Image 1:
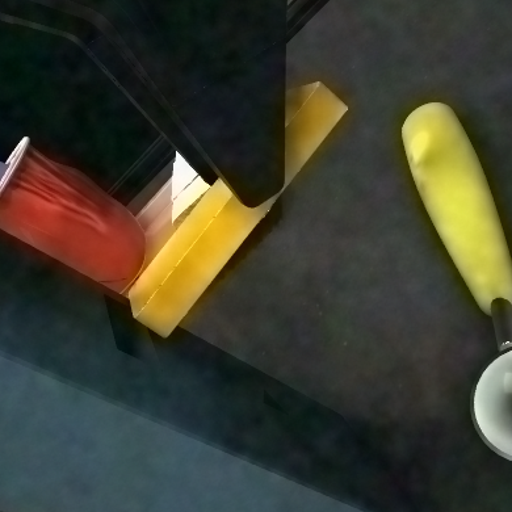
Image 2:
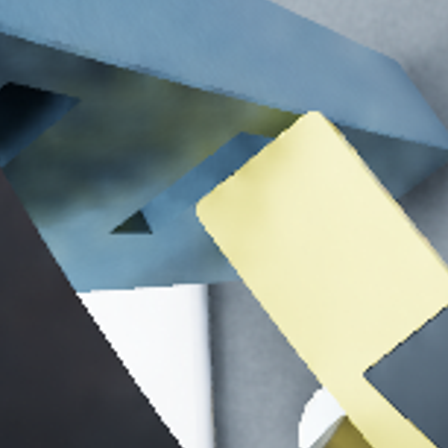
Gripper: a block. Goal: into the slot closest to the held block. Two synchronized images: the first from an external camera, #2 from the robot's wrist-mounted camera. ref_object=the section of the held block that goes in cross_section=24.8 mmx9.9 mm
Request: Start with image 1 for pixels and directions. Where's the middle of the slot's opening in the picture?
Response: [131, 329]
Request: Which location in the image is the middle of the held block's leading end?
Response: [144, 315]
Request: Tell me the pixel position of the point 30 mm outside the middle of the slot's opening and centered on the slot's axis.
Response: [202, 234]
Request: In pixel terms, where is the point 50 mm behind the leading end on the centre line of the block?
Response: [258, 170]
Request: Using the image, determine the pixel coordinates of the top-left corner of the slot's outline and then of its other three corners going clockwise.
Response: [103, 293], [142, 314], [163, 371], [117, 349]
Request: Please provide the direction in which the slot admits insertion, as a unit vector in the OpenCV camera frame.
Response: [-0.60, 0.79, 0.10]
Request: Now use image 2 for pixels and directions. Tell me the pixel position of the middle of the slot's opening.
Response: [193, 186]
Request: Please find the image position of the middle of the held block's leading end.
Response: [261, 160]
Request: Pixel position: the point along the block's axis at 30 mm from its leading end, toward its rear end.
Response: [378, 312]
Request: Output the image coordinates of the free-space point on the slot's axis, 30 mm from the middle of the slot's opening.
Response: [293, 351]
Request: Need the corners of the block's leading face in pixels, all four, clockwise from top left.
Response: [190, 205], [314, 106], [328, 117], [211, 210]
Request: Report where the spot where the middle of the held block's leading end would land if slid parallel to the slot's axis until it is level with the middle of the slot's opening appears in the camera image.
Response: [256, 153]
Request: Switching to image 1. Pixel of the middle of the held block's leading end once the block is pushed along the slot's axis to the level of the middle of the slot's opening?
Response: [141, 319]
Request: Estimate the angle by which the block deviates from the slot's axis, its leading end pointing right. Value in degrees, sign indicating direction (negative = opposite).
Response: -1
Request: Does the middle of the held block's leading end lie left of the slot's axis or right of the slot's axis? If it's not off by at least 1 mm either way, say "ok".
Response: ok
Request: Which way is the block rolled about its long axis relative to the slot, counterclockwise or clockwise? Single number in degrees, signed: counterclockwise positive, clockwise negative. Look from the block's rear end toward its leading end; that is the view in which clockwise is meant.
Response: -11
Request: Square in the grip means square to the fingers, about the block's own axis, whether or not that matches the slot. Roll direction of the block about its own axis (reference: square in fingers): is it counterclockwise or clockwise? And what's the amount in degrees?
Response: clockwise, 9 degrees
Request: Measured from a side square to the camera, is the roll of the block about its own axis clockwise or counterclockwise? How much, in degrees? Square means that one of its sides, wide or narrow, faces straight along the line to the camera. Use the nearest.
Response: counterclockwise, 15 degrees
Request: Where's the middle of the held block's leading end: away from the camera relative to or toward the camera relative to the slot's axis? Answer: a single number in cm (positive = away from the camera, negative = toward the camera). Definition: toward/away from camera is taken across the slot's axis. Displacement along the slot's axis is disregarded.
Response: 1.12
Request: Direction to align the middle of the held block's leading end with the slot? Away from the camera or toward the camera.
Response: toward
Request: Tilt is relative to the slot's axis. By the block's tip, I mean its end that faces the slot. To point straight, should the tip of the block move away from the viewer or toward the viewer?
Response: away
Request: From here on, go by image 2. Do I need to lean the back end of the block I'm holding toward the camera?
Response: Yes.
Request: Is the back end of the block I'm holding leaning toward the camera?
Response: No.
